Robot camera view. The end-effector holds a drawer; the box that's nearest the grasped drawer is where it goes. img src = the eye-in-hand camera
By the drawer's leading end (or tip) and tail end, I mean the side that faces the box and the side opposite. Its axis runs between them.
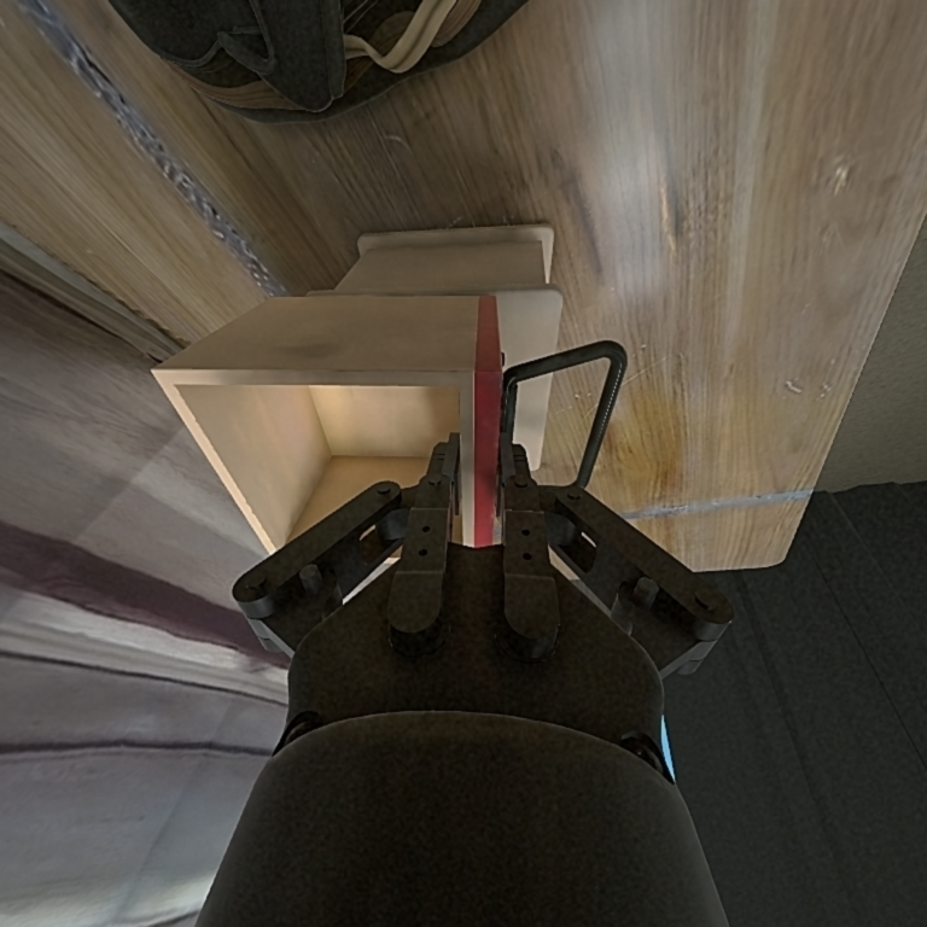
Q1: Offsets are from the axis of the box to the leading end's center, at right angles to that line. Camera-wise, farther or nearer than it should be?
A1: Nearer

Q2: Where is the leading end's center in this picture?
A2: (397, 391)

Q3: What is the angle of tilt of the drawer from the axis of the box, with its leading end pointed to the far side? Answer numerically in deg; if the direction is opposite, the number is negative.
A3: 10

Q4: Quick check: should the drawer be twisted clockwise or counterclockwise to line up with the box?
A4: counterclockwise

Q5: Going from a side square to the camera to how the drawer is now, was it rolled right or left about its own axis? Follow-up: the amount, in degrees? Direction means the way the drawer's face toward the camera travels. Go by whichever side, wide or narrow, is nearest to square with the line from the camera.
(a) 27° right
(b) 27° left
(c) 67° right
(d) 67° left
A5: b

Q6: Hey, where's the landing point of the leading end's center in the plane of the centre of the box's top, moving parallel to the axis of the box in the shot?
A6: (403, 375)

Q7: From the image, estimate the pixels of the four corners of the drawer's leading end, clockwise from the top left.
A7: (271, 296), (496, 295), (489, 461), (328, 458)

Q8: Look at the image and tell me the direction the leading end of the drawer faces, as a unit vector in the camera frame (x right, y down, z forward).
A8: [0.05, -0.65, 0.76]
